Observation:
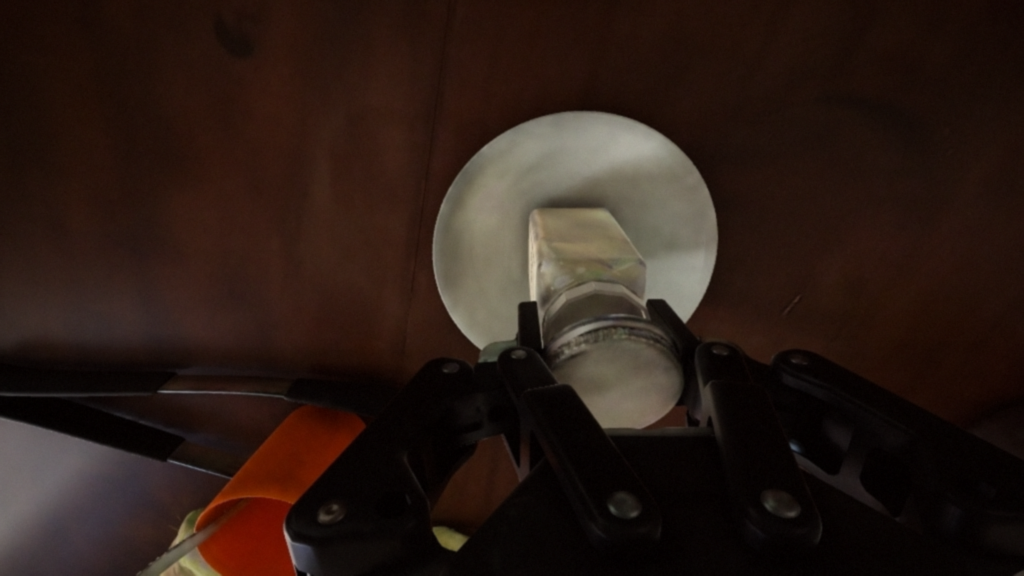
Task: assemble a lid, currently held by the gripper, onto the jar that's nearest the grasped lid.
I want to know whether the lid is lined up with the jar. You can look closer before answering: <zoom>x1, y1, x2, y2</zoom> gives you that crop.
<zoom>440, 240, 710, 510</zoom>
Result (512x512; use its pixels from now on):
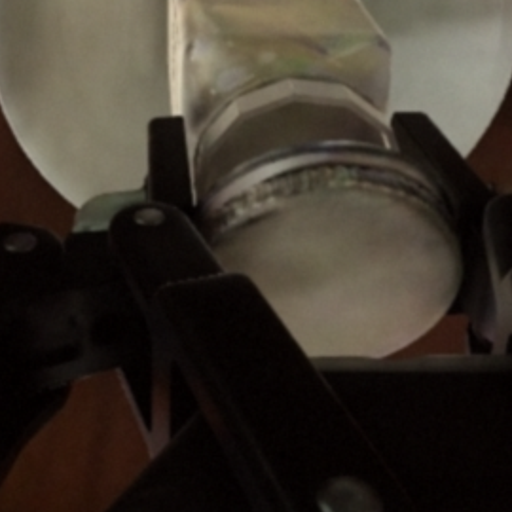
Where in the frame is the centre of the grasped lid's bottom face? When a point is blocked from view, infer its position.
[315, 242]
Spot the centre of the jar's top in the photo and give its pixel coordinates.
[300, 189]
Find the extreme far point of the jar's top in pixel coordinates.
[326, 270]
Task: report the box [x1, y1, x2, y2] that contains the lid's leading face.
[182, 137, 453, 330]
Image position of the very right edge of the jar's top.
[404, 158]
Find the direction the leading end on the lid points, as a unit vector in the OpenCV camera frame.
[0.00, -0.58, 0.82]
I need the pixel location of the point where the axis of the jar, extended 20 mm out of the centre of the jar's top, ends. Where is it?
[321, 254]
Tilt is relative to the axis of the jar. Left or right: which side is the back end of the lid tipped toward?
Left
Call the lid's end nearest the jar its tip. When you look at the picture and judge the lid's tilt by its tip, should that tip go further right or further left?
The tip should go further left.
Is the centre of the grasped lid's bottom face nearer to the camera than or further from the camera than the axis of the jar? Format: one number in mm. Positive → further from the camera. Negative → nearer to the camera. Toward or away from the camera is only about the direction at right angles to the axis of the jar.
0
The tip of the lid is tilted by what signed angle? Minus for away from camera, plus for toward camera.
+10°
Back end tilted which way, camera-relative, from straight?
Away from the camera.
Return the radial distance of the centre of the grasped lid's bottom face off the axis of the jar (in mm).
0 mm
